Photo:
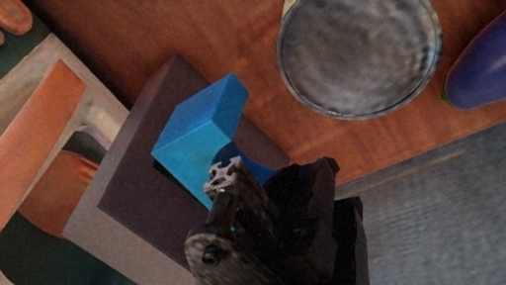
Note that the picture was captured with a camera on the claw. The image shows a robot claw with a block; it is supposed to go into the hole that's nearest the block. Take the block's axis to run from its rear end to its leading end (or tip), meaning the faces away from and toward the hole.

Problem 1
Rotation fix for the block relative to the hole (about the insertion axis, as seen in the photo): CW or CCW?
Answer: CCW

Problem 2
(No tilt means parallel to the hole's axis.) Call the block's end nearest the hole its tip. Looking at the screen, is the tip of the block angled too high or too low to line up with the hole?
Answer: Too high

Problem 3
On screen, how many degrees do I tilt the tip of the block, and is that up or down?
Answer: 7°, down

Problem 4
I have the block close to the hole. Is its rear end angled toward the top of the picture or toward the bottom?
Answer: Bottom

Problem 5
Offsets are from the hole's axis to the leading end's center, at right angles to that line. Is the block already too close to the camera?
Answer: Yes
